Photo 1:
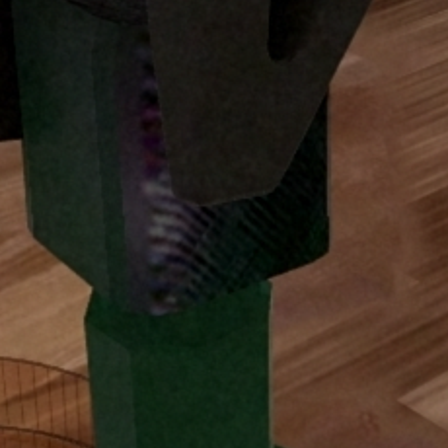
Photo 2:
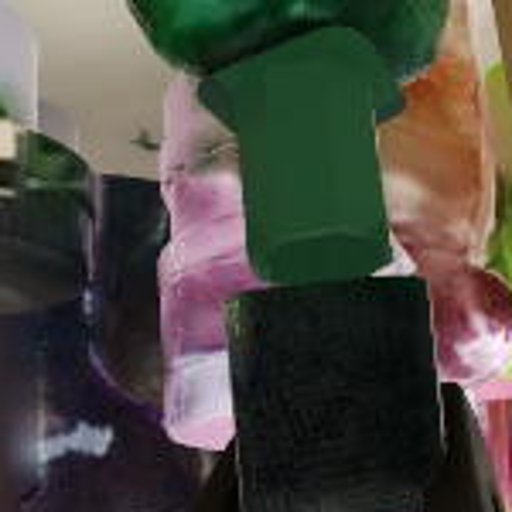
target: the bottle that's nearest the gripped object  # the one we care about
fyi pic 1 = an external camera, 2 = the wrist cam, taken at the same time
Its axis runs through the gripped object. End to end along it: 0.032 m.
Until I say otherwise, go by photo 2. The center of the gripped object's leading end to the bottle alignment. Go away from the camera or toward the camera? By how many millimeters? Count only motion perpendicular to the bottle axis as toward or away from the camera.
0 mm

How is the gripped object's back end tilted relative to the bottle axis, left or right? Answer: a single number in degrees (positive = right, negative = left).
-1
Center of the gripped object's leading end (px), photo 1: (176, 233)
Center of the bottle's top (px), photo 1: (179, 300)
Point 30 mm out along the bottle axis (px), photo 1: (167, 72)
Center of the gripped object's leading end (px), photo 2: (329, 317)
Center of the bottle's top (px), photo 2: (322, 262)
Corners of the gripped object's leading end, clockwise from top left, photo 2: (214, 292), (433, 269), (420, 337), (246, 355)
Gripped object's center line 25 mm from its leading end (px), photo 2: (344, 478)
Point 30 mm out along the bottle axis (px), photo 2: (343, 448)
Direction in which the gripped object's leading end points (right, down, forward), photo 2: [-0.09, -0.95, 0.30]
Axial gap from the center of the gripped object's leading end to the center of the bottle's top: 9 mm
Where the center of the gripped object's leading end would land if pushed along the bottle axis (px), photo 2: (322, 261)
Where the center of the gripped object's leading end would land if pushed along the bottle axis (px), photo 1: (179, 300)

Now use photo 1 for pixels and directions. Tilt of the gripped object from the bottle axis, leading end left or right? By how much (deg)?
0 degrees
